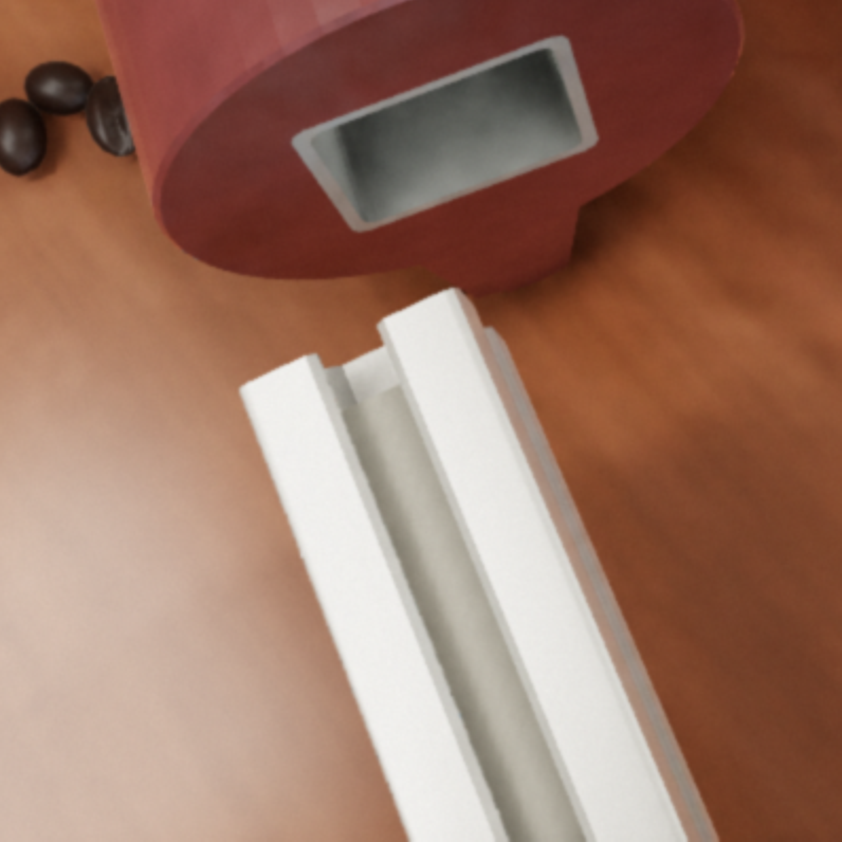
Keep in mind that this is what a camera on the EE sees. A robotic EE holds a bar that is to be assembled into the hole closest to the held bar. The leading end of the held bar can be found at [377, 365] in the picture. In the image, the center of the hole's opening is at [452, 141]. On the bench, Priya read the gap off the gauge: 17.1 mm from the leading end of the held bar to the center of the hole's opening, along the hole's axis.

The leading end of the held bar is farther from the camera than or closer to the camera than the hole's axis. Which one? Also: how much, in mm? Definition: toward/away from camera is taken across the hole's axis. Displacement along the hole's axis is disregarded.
4 mm farther
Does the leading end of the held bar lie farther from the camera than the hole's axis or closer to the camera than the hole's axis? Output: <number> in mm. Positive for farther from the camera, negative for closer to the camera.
4
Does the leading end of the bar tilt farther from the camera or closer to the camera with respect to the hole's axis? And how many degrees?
1° closer
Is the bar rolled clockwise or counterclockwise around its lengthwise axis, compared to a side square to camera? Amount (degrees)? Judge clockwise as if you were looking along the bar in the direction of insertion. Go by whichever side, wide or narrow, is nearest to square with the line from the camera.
9° counterclockwise
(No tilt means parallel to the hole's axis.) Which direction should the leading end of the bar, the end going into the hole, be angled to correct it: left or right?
right
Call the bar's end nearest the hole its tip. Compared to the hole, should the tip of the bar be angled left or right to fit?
Right.
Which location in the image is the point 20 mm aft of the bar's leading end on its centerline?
[458, 567]
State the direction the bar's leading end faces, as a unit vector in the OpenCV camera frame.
[-0.36, -0.88, 0.31]
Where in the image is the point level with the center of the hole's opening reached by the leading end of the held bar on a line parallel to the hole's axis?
[326, 200]
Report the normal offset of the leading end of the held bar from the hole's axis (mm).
13
